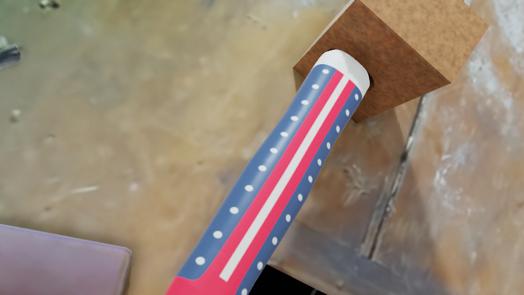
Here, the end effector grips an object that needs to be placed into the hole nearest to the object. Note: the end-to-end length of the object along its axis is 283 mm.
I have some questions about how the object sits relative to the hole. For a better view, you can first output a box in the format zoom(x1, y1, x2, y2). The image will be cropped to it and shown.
zoom(190, 0, 460, 270)
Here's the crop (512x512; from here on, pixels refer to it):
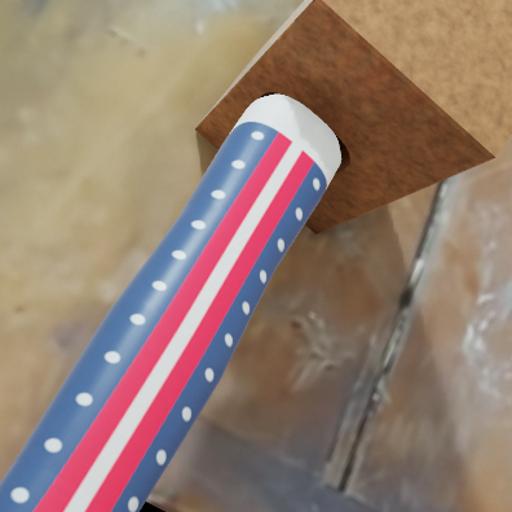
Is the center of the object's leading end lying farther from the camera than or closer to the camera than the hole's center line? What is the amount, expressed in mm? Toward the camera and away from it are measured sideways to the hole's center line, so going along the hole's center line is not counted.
18.6 mm closer
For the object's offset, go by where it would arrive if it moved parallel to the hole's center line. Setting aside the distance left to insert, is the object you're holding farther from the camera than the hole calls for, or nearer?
Nearer
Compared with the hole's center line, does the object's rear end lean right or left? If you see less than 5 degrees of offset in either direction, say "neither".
neither
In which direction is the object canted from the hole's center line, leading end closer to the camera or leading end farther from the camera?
farther
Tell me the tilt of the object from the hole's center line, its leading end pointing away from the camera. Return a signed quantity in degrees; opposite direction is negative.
15
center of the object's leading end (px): (298, 128)
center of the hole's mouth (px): (300, 134)
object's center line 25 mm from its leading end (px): (262, 184)
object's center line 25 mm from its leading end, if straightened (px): (249, 191)
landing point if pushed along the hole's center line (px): (316, 104)
